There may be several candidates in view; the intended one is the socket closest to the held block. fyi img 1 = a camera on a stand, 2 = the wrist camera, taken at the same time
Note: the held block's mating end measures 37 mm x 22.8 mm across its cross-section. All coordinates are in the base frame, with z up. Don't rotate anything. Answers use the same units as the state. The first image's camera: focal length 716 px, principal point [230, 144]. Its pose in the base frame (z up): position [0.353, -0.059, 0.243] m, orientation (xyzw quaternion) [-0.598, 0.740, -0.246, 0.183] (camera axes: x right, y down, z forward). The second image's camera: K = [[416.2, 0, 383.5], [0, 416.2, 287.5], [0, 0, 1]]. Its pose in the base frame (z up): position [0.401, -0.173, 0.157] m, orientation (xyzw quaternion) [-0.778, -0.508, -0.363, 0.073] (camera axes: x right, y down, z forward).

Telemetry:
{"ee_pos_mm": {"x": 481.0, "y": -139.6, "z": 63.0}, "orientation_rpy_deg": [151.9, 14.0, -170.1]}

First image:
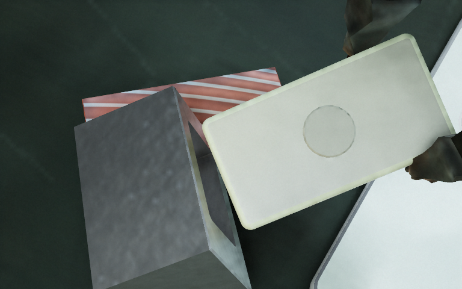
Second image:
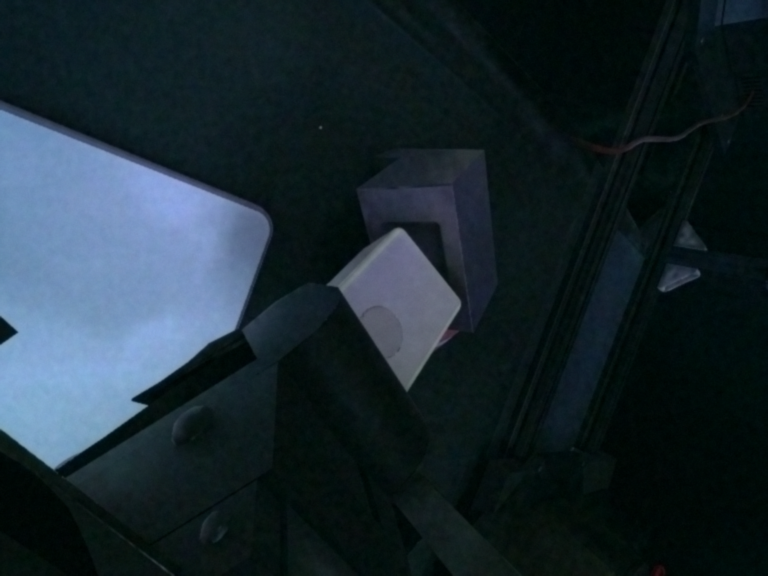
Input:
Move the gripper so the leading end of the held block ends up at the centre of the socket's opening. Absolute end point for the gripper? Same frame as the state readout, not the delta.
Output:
{"x": 481.0, "y": -136.0, "z": 61.1}
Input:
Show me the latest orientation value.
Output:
[151.9, 14.0, -170.1]
